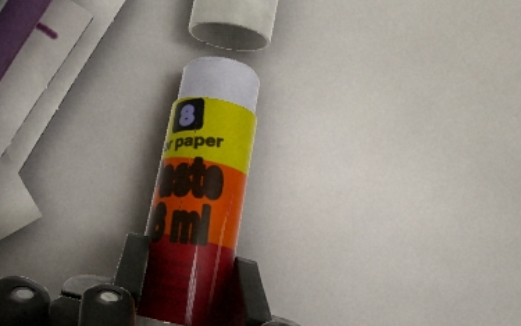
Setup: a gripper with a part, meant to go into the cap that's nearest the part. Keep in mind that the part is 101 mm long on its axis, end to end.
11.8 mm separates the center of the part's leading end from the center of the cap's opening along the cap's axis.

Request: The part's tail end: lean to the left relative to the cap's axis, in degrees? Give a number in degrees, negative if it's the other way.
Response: 0
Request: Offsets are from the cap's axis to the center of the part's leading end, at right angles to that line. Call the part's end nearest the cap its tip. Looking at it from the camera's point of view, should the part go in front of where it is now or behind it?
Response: front
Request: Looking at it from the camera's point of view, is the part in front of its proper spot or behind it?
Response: behind
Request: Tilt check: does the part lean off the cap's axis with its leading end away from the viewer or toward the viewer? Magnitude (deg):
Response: 9° away
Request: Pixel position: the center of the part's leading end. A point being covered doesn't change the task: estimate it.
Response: x=222, y=71
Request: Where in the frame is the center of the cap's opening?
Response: x=228, y=37
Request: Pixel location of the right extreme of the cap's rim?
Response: x=267, y=44
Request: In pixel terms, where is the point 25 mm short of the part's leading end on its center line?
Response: x=209, y=138
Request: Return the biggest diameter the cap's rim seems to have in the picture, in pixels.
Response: 78
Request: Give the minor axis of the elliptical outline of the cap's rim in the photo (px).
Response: 25
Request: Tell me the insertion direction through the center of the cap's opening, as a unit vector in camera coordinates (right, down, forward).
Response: [0.19, -0.97, 0.17]
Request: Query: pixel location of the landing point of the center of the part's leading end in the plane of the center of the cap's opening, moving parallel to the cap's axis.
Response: x=228, y=39
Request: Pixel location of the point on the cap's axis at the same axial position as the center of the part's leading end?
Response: x=222, y=69
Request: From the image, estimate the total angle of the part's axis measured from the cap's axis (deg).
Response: 9
